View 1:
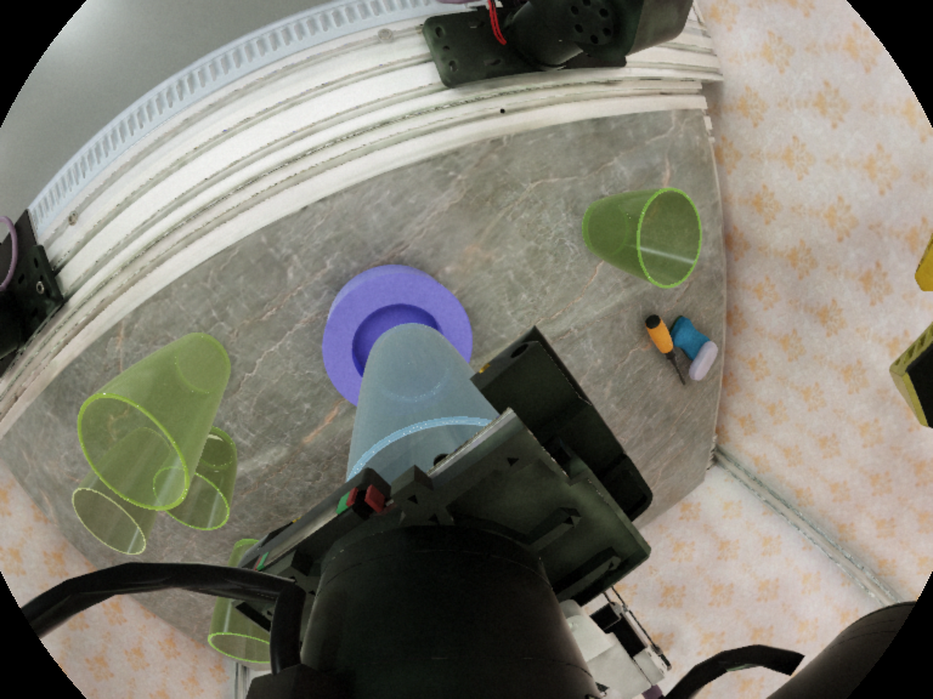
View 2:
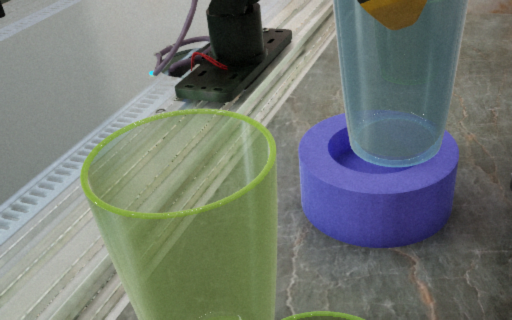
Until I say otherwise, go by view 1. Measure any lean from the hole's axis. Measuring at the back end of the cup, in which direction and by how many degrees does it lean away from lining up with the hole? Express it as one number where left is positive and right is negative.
+3°
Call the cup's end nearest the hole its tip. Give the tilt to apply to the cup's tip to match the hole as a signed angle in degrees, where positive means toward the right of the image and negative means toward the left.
-3°
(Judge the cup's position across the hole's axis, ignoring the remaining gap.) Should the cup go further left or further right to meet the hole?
left
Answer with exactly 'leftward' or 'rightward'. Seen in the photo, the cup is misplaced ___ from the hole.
rightward
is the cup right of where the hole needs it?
yes
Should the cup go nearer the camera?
Yes
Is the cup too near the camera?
No
